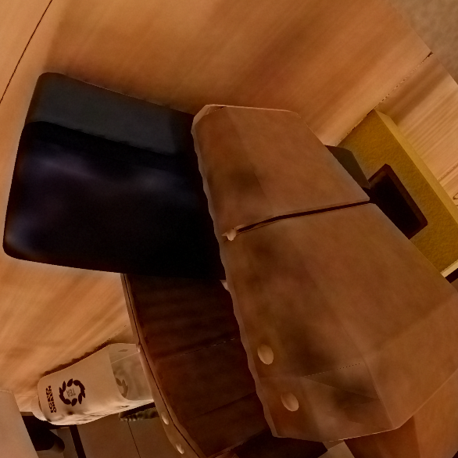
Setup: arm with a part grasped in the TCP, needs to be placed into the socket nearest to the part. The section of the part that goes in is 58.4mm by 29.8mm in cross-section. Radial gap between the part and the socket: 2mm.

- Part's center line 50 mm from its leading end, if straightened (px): [241, 210]
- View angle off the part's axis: 49 deg

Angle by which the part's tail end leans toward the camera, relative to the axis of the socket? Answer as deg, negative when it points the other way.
-12

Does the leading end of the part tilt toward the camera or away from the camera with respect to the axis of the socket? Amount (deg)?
Toward, 12 deg
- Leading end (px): [328, 218]
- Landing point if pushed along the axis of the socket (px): [363, 220]
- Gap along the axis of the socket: 29 mm
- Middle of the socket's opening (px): [356, 234]

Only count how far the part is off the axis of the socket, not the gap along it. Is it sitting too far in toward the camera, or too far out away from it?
Too far in toward the camera

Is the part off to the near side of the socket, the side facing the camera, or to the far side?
near

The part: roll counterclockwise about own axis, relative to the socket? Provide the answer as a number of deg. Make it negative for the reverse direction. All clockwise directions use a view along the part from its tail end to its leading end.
0

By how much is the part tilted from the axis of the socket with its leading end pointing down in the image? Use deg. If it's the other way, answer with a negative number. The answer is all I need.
1

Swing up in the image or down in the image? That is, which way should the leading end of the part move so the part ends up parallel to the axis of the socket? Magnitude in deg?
Up, 1 deg

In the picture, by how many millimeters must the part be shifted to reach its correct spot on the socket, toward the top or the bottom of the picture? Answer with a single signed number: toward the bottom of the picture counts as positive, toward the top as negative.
+7 mm

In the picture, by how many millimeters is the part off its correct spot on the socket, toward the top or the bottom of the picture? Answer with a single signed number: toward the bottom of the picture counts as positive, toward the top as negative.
-7 mm
